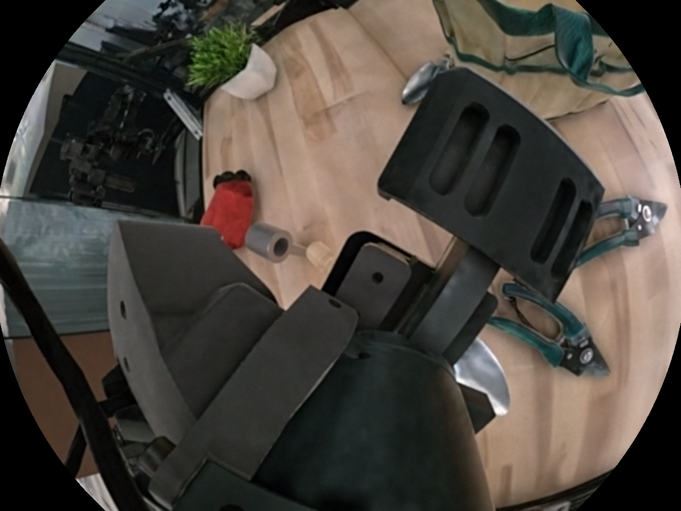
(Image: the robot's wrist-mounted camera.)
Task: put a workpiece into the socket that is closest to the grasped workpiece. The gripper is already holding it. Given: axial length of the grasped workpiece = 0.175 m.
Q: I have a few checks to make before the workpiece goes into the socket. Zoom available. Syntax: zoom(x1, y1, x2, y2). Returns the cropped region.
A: zoom(270, 170, 390, 290)
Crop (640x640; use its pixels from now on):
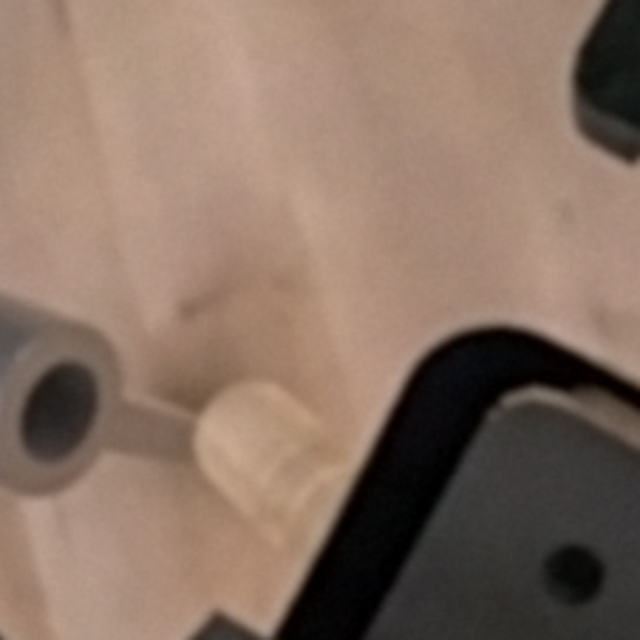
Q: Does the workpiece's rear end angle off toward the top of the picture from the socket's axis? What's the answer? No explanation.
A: no
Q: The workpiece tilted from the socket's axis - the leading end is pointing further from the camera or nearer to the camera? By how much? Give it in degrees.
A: 11° further
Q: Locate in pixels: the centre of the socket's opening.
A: (60, 412)
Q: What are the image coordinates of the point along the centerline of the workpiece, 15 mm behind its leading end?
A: (289, 473)
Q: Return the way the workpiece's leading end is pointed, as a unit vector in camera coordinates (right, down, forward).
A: [-0.62, -0.51, 0.60]
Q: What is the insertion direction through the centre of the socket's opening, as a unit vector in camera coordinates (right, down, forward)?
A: [-0.83, -0.33, 0.45]
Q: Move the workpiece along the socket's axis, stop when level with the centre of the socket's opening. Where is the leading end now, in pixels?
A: (87, 361)
